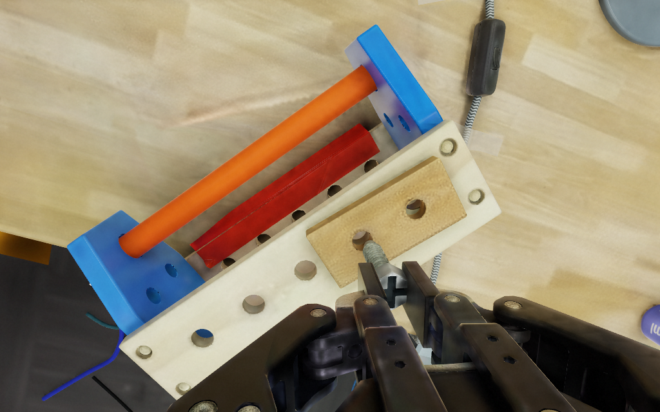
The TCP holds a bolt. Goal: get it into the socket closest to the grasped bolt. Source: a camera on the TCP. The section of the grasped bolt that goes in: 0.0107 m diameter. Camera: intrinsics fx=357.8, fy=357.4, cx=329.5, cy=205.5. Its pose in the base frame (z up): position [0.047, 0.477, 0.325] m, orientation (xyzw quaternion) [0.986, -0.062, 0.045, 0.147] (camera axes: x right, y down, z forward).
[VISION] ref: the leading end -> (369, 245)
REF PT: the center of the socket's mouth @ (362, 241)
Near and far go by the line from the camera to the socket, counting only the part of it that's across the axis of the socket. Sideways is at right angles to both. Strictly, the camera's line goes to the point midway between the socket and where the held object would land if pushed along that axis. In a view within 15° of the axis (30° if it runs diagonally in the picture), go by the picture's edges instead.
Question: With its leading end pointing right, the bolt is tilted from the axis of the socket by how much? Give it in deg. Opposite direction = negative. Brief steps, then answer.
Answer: Leading end at (369, 245)
50 mm back along its center line: (390, 291)
If it were straight, that would be at (393, 289)
The difference has a component of 3.6 px left
At about 2.23 px/mm, that's 3.6 / 2.23 = 1.6 mm
Its rear end leans asin(1.6 / 50) = 2° that way, so its leading end points right
So: +2
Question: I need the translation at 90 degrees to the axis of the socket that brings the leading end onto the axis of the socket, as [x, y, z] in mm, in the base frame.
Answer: [-3.1, 1.1, 0.0]
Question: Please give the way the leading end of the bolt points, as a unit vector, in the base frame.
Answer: [0.03, 0.02, -1.00]
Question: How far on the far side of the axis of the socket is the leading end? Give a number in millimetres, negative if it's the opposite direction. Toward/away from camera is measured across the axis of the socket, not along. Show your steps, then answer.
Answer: Leading end at (369, 245), socket at (362, 241)
Gap along the axis ≈ 5.4 mm
Pushed straight in, it lands at (367, 242)
Its miss has a component of 3.3 px farther from the camera
Scale that way ≈ 1.53 px/mm
Offset = 3.3 / 1.53 = 2.2 mm
So: +2.2
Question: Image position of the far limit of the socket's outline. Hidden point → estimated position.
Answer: (367, 249)
